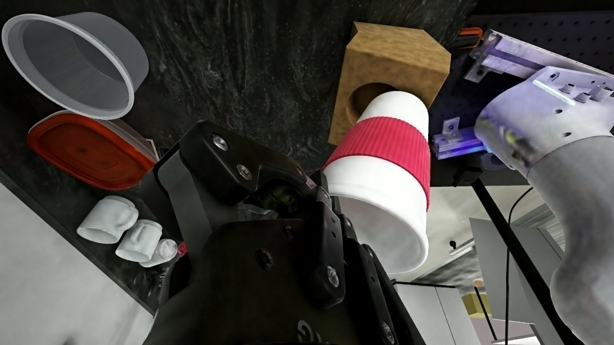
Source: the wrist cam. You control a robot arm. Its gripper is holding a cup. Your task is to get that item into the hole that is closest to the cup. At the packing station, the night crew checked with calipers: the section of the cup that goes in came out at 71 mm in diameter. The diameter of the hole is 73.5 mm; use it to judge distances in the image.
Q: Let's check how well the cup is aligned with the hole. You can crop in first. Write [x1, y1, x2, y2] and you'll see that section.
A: [240, 0, 530, 290]
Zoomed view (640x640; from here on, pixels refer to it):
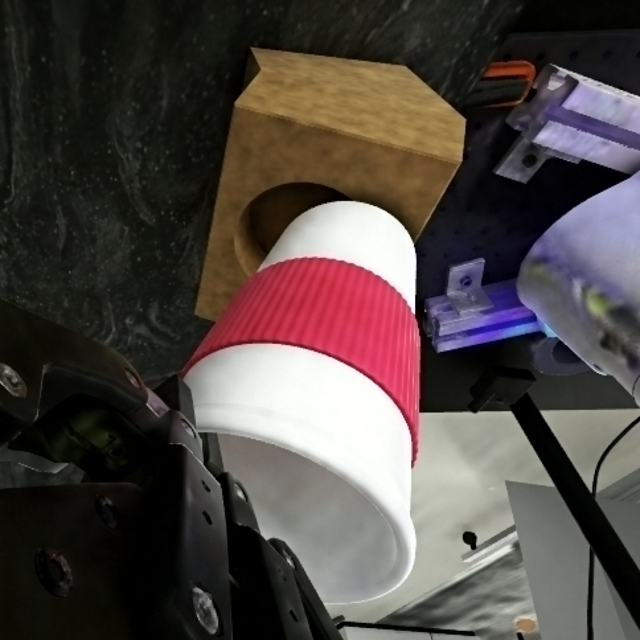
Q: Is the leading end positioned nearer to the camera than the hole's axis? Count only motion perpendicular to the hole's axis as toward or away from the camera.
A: Yes
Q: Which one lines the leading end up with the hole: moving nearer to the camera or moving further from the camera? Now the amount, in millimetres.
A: Further, 4 mm
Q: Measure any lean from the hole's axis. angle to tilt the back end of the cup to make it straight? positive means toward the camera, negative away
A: -3°
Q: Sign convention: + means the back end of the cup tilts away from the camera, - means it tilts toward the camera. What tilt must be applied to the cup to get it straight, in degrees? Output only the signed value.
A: +3
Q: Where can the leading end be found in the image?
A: (342, 263)
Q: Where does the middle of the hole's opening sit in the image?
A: (300, 248)
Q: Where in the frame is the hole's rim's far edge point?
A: (283, 299)
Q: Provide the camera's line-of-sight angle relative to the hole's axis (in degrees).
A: 34°
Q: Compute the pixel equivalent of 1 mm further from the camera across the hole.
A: 1.6
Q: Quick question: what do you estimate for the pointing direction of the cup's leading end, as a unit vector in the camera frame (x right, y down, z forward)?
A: [0.42, -0.66, 0.63]
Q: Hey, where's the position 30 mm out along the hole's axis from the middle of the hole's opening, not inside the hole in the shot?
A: (286, 280)
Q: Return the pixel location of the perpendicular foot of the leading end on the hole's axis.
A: (297, 256)
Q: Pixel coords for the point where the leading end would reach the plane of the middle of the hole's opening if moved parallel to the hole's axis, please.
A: (344, 254)
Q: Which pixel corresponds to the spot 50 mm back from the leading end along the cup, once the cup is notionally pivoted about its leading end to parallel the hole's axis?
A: (321, 324)
